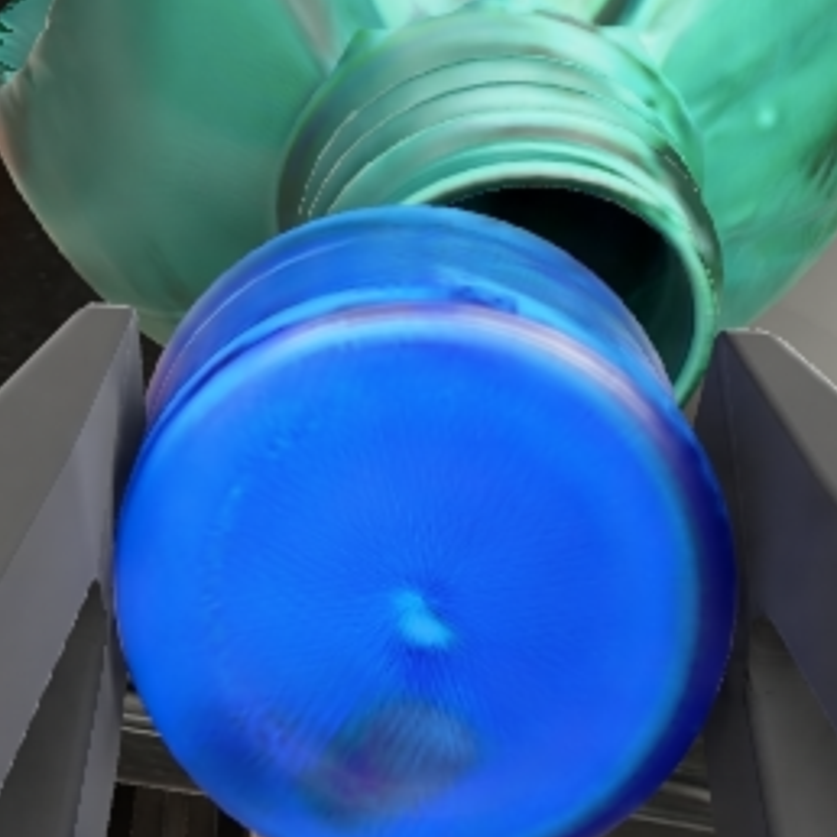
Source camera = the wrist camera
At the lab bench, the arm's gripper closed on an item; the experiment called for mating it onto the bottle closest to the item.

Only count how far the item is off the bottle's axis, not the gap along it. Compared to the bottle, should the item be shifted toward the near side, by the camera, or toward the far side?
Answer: Toward the near side, 1.6 mm.

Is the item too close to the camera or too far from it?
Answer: Too far

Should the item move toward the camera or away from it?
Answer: toward

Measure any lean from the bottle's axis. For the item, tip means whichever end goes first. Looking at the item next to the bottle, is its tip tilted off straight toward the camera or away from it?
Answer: Its tip is tilted off away from the camera.

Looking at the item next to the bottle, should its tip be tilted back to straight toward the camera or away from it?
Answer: Its tip should be tilted back toward the camera.

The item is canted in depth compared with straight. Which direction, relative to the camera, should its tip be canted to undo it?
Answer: Toward the camera

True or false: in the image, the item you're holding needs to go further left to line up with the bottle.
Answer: False
